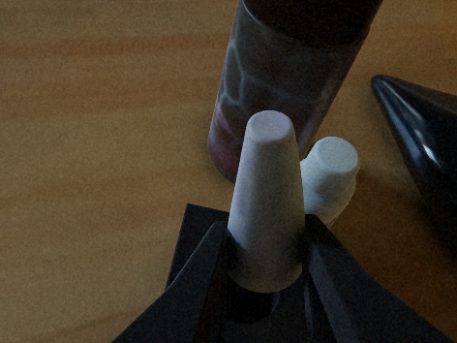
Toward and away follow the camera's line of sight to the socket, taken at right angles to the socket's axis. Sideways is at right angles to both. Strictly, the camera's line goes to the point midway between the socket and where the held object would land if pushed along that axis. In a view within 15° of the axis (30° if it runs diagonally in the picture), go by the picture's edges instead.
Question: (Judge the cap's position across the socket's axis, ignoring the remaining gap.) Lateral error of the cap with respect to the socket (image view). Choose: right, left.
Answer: Right
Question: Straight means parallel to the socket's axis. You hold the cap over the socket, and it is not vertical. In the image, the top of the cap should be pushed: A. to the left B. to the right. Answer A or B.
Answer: B
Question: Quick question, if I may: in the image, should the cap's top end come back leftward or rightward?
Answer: It should come back 11.3° rightward.
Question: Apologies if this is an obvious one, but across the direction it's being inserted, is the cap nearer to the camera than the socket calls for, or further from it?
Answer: further
